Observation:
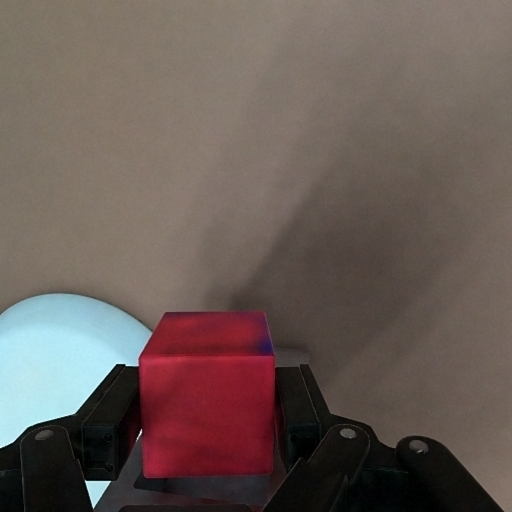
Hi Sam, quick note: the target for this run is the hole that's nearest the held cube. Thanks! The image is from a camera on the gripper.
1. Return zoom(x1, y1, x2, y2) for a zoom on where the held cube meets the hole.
zoom(90, 232, 370, 512)
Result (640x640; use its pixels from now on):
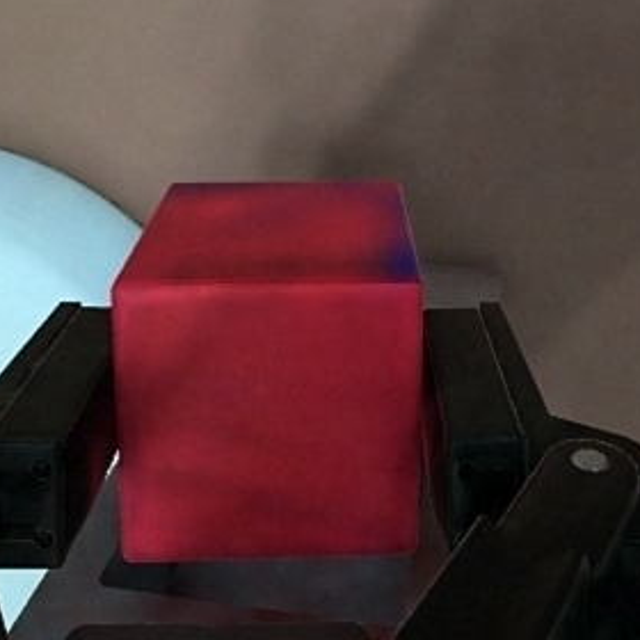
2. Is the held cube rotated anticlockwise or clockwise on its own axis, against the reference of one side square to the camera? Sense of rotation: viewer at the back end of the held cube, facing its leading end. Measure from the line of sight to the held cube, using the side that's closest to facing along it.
Clockwise
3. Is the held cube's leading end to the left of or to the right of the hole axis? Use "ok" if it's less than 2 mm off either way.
ok
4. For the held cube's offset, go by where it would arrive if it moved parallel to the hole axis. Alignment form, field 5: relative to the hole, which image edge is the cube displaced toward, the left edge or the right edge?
Left edge
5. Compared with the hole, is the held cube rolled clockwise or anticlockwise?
Anticlockwise
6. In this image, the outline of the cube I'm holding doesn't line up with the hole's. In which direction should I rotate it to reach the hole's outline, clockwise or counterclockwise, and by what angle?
Clockwise, 12°.
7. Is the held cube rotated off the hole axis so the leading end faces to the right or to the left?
Left
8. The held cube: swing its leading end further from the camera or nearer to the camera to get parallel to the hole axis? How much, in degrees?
Further, 5 degrees
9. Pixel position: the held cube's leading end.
(280, 466)
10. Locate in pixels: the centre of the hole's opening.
(286, 487)
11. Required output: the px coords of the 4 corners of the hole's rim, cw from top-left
(205, 388), (434, 410), (401, 627), (94, 585)
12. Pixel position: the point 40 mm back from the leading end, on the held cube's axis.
(278, 271)
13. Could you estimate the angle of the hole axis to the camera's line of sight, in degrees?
49 degrees
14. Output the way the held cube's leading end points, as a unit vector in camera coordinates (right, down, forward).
[-0.01, 0.98, 0.17]
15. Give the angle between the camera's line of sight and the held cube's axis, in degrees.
55 degrees
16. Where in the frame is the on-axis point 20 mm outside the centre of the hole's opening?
(282, 398)
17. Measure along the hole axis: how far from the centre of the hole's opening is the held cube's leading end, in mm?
4.9 mm
